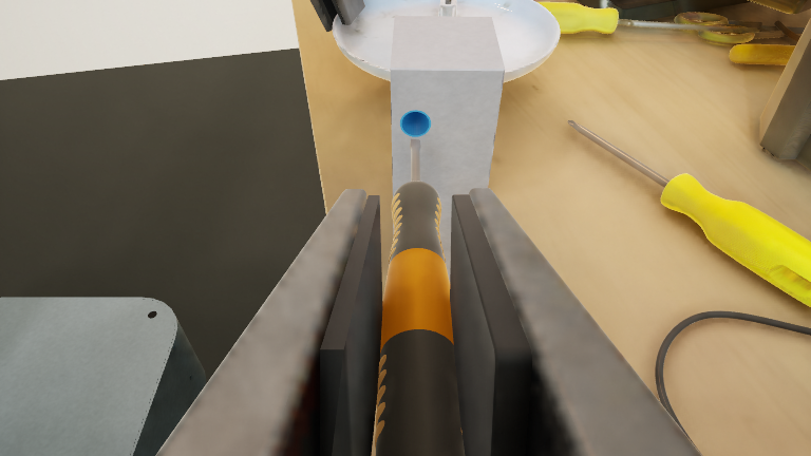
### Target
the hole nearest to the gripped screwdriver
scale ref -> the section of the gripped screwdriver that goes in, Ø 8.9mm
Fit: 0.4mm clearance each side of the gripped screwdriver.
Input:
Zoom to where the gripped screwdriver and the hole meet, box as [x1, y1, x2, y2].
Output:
[340, 100, 470, 230]
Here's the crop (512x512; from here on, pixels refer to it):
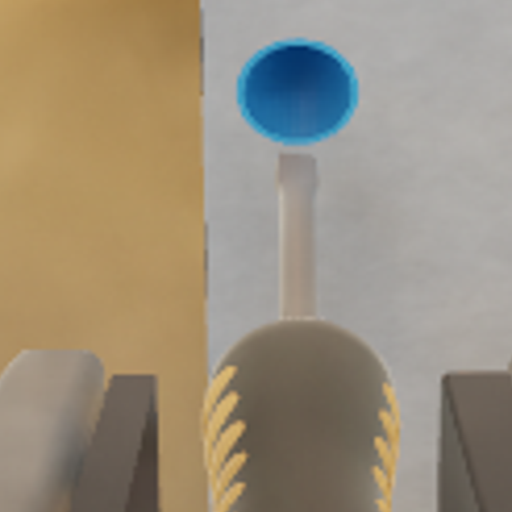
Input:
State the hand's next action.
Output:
Tilt the gripped screwdriver's rear end 11° away from the camera, pivoting on its leading end. Move the gripped screwdriver 2.0 mm away from the camera. Then guide it straight in.
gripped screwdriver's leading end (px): (296, 158)
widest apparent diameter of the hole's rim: 108 px
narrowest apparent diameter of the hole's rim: 93 px
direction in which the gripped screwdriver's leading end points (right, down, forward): [0.01, -0.53, 0.85]
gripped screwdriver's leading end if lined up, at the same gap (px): (296, 177)
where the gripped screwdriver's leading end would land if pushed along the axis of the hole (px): (297, 74)
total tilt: 12°
